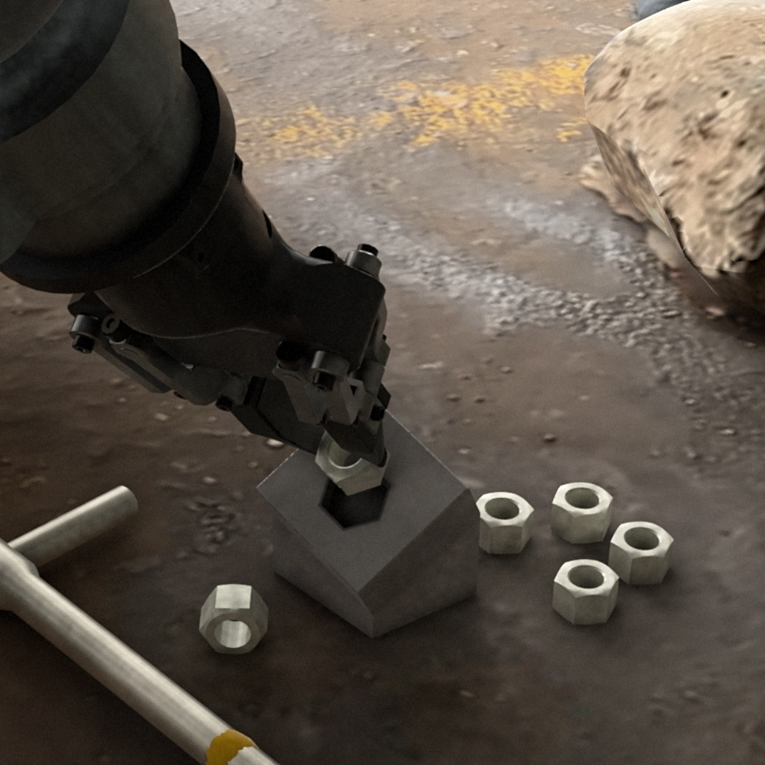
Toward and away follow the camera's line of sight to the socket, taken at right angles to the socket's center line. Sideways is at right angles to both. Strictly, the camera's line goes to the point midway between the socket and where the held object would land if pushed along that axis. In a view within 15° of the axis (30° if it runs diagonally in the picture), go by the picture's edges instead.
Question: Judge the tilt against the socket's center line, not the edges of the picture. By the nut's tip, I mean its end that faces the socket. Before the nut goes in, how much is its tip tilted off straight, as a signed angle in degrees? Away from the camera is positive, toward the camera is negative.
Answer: -6°

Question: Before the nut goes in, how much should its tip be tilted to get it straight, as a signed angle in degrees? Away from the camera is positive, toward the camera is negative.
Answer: +6°

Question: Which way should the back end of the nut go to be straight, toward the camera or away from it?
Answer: Toward the camera, by 6°.

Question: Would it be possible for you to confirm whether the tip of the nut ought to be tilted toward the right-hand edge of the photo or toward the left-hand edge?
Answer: It ought to be tilted toward the left-hand edge.

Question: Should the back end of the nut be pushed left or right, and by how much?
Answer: Right, 5°

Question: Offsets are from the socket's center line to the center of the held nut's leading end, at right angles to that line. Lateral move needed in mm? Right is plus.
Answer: -6.5 mm

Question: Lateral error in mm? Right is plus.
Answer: 6.5 mm

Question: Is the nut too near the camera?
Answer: No
